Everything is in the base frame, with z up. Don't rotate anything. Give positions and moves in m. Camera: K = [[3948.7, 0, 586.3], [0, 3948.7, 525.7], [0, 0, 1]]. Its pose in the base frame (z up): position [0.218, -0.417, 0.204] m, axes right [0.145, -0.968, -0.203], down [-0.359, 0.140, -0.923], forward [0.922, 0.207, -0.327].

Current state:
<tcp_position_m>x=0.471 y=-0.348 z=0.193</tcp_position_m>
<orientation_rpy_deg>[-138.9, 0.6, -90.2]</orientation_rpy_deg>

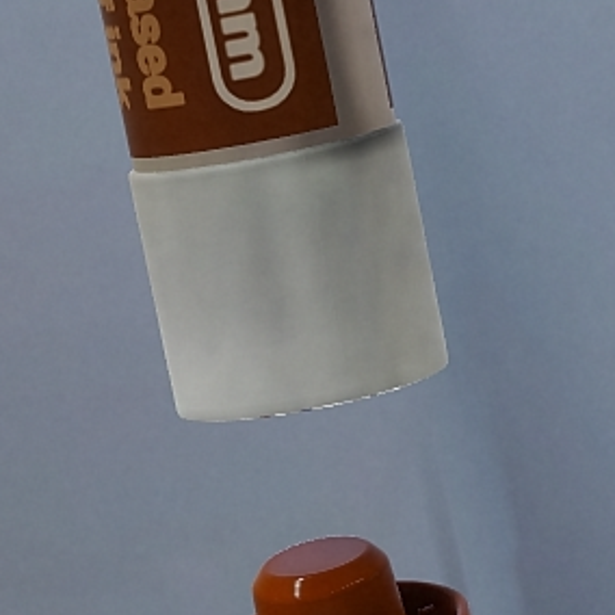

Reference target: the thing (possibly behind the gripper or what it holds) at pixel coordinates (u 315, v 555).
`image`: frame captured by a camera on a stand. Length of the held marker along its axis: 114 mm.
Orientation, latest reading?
[-138.9, 0.6, -90.2]
